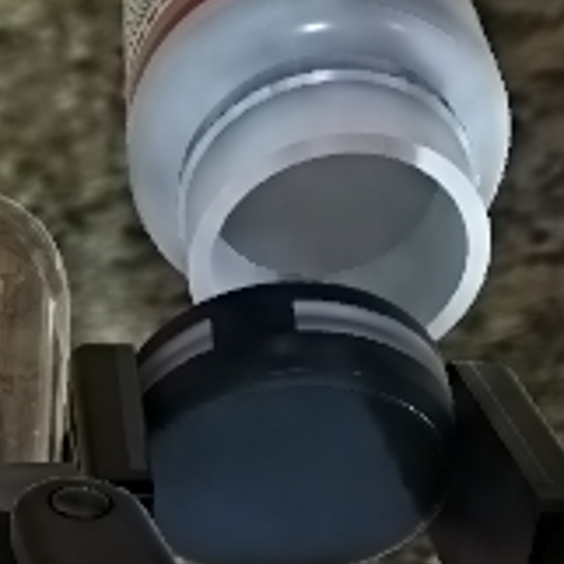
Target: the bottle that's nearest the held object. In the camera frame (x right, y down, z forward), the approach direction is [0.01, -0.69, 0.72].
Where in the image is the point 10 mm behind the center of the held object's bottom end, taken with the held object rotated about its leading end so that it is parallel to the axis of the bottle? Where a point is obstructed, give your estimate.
x=287, y=454

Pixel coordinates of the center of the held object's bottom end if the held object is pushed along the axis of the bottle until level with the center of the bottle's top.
x=272, y=335

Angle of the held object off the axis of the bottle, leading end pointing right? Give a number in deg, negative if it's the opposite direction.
+1

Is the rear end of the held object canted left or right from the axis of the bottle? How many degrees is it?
left, 1°

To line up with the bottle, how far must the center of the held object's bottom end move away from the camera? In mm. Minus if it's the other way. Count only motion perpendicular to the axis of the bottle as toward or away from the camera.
-9

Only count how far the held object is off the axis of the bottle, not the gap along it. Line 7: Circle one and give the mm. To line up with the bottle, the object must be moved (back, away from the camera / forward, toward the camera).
Forward, toward the camera, 9 mm

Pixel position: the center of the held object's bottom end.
x=280, y=397

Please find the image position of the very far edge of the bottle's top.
x=353, y=377

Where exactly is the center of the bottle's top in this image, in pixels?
x=337, y=264

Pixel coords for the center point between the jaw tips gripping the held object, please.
x=279, y=422

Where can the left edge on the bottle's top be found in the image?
x=189, y=291

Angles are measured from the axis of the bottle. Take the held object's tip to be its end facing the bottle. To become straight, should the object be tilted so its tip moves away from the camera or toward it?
It should be tilted so its tip moves away from the camera.

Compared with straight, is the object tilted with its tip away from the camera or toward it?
It's tilted with its tip toward the camera.
